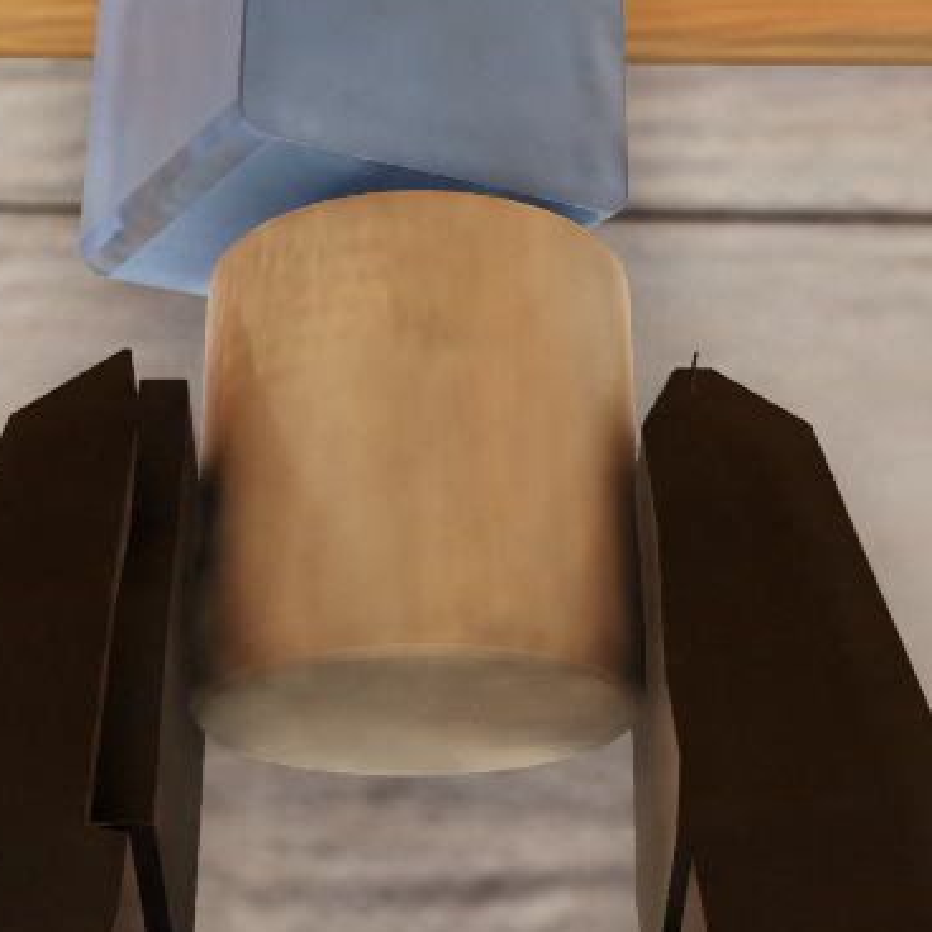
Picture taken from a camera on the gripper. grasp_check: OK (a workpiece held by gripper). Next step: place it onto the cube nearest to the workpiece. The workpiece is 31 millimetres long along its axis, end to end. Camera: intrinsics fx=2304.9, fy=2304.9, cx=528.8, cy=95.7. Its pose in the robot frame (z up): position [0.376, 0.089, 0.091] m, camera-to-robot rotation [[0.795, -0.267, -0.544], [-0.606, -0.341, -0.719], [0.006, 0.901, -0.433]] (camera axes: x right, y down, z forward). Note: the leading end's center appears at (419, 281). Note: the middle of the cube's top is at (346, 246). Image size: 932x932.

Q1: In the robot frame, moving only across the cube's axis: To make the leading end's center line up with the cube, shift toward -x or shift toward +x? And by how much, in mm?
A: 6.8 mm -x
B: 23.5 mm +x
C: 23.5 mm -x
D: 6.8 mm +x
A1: A
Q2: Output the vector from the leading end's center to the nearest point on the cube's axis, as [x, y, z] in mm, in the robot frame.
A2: [-6.8, 0.0, 0.0]
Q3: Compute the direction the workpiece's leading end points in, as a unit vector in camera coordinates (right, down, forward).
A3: [-0.02, -0.86, 0.50]
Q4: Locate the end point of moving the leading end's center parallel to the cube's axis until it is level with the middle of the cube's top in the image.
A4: (420, 224)
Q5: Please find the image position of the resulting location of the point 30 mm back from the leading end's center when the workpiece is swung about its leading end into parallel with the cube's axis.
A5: (412, 722)
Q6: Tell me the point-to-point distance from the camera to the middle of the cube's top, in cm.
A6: 16.6 cm
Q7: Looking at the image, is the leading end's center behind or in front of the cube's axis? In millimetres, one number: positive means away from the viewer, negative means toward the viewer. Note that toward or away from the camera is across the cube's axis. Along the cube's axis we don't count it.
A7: -4.5
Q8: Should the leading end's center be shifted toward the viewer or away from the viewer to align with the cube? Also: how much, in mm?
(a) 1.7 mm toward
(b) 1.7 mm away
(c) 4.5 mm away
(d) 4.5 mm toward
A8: c
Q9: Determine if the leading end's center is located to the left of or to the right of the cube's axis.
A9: Right
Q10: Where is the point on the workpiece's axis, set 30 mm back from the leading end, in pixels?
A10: (419, 713)
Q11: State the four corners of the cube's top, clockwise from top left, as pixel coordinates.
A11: (78, 273), (242, 129), (629, 217), (430, 340)
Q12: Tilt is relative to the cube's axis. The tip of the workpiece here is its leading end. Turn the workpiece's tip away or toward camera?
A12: toward
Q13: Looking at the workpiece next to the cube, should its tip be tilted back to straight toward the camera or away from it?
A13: Its tip should be tilted back toward the camera.
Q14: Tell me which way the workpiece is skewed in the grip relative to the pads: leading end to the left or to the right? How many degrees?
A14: 0°
